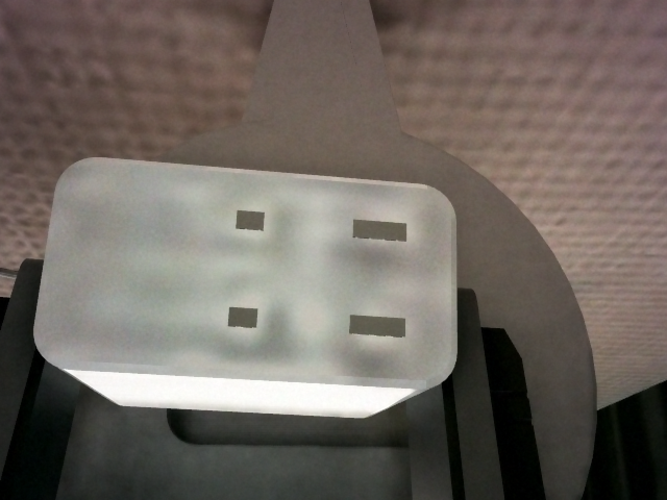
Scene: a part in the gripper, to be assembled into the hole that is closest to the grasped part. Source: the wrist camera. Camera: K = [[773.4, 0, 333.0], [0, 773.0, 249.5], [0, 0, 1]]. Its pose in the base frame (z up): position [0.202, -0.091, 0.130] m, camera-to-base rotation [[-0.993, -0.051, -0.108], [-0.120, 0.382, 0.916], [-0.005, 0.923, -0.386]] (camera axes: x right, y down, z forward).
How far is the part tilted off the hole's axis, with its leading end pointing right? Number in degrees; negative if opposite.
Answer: -1
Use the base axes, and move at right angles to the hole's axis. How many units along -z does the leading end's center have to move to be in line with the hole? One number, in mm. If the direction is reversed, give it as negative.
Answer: -2
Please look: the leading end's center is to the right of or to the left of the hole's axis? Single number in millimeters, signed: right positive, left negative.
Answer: -14
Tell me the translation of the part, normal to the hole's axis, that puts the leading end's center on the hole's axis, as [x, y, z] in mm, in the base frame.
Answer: [-14.3, 0.0, 2.0]
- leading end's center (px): x=249, y=337
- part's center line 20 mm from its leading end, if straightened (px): x=252, y=303
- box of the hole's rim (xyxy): [163, 272, 474, 448]
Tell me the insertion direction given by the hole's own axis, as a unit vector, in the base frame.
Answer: [0.00, 1.00, 0.00]
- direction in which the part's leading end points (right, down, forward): [-0.12, 0.28, 0.95]
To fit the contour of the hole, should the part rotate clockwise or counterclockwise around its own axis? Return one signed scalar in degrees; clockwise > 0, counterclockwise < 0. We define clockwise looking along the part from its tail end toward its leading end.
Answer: -2
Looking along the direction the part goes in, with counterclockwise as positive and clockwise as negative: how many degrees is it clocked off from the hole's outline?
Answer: -2°
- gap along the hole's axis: 6 mm
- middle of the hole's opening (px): x=322, y=358
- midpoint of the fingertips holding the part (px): x=251, y=323
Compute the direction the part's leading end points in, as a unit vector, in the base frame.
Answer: [0.00, 0.99, -0.11]
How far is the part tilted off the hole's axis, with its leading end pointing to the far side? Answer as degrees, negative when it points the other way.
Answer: 6
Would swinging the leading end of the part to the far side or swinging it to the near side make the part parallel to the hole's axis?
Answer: near side
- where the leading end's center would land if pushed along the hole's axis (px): x=249, y=346
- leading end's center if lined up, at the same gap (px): x=325, y=351
